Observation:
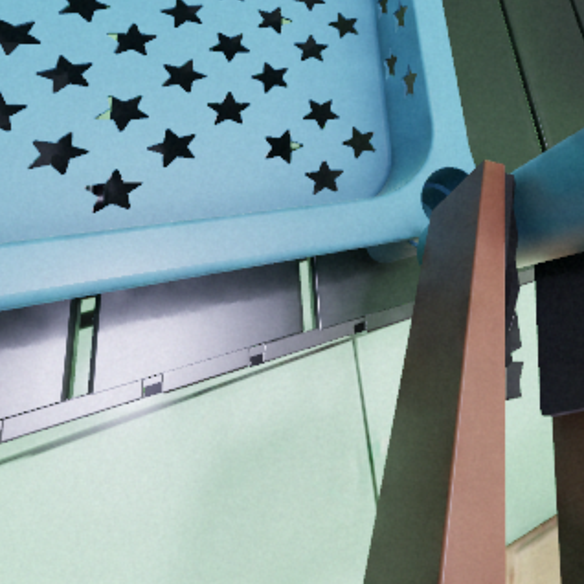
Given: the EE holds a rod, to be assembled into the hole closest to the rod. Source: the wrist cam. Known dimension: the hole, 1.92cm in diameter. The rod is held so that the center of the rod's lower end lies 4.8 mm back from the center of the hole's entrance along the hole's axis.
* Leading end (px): (445, 250)
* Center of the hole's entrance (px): (452, 198)
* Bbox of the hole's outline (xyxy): [421, 166, 480, 231]
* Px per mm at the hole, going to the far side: 3.0
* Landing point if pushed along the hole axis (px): (439, 253)
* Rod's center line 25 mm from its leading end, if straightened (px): (486, 232)
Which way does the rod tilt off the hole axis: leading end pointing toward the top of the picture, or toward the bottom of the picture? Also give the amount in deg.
Up, 1 degree
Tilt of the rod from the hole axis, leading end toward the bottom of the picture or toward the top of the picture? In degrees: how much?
Up, 1 degree
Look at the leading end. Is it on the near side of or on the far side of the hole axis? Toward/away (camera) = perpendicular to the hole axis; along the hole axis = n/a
Near side
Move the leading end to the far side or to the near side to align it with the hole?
Far side
